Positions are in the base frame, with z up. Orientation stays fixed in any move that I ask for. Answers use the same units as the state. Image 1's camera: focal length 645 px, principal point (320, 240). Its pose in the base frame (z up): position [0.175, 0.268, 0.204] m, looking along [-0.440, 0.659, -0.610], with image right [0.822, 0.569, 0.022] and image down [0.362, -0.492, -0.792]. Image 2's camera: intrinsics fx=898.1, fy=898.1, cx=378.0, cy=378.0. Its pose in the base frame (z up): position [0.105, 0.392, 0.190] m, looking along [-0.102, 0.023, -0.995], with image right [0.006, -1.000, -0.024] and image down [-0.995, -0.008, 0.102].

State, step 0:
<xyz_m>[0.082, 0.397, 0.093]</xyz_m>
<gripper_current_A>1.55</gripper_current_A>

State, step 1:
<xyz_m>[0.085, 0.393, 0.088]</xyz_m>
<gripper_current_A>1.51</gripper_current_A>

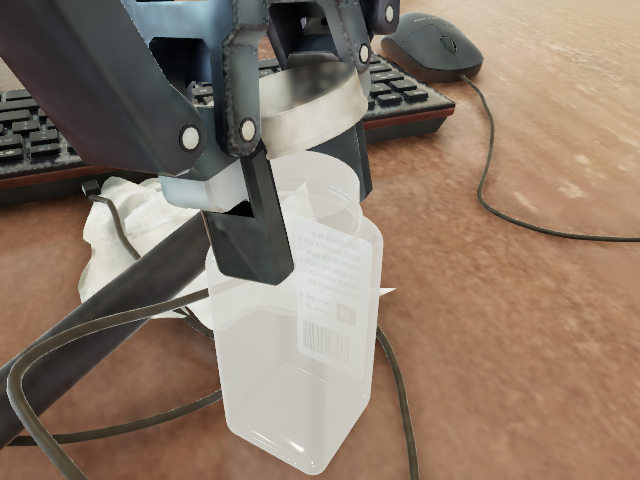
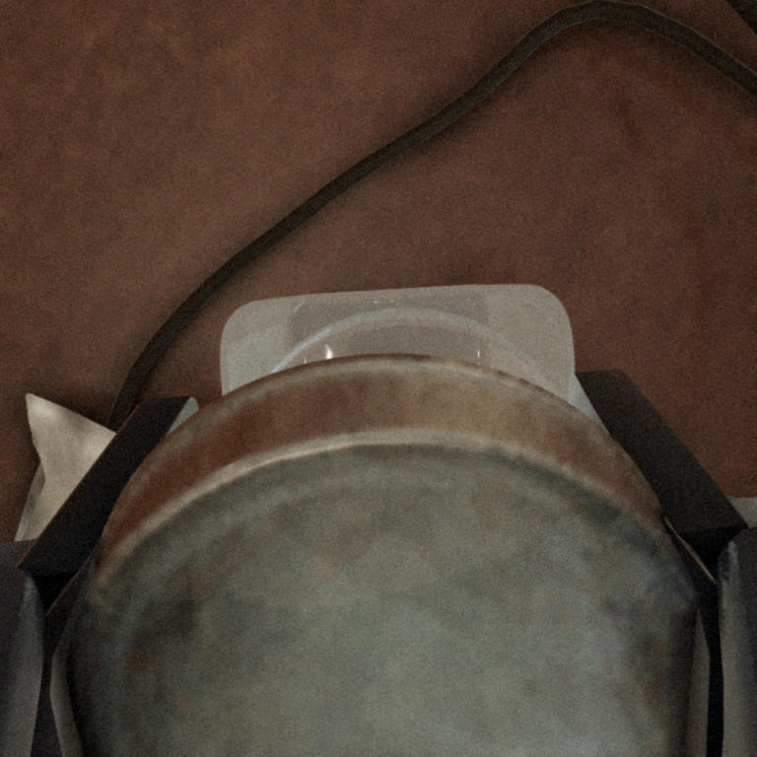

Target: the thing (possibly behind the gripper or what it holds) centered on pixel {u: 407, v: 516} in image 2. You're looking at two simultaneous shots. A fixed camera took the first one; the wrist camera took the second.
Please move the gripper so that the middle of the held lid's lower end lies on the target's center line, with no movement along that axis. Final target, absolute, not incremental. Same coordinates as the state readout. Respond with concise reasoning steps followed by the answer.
Now at [0.085, 0.393, 0.088]
Move by [0.004, -0.002, 0.000]
x: 0.085 + 0.004 = 0.089
y: 0.393 - 0.002 = 0.391
z: 0.088 + 0.000 = 0.088
Answer: [0.089, 0.391, 0.088]
